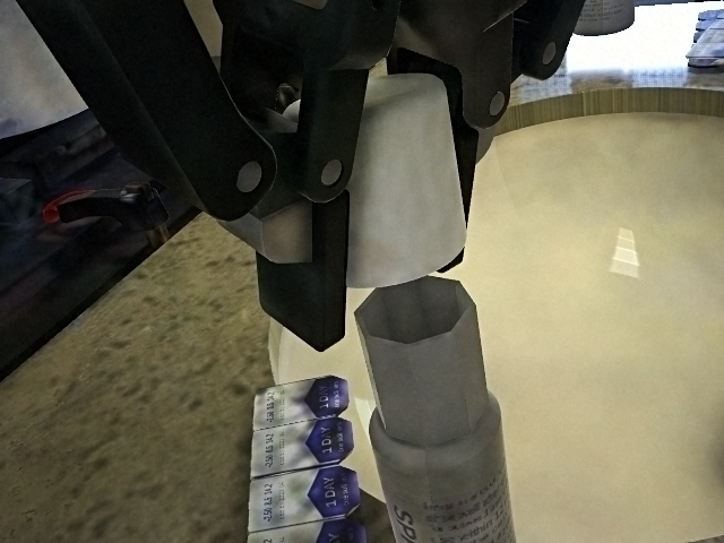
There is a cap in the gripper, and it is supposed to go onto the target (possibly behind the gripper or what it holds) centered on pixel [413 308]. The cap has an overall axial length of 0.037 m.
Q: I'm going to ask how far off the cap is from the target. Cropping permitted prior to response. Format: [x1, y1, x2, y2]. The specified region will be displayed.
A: [80, 20, 520, 460]
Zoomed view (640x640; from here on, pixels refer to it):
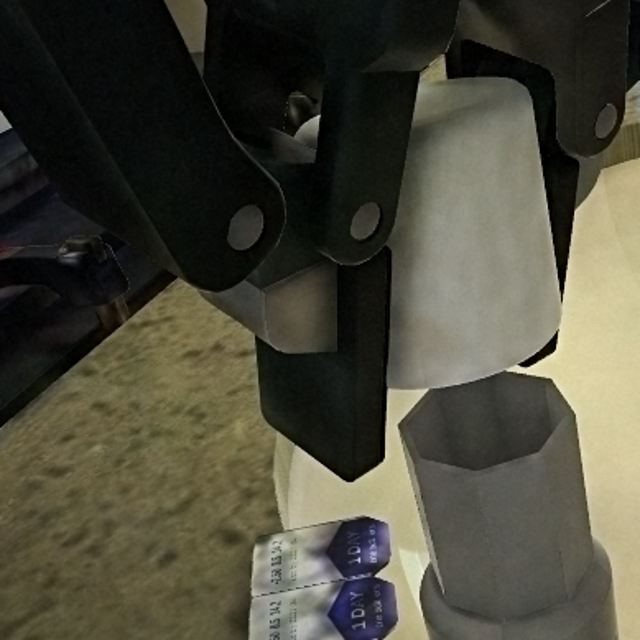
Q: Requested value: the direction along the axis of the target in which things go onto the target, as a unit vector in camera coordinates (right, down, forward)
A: [0.19, 0.83, 0.53]
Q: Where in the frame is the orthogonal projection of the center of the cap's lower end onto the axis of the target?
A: (465, 320)
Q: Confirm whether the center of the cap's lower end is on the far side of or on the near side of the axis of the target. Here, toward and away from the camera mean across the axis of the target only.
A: Near side
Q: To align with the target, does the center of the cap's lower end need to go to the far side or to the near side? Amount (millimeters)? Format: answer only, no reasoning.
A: Far side, 5.3 mm
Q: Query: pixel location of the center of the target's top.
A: (484, 419)
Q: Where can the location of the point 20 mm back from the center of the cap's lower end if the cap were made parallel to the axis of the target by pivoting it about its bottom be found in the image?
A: (426, 225)
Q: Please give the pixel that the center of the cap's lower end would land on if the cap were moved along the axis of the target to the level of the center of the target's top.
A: (470, 441)
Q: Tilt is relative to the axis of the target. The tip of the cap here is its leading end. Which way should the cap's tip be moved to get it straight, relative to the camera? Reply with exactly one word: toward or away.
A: away
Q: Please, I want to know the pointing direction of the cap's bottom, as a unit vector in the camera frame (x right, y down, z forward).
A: [0.19, 0.89, 0.41]
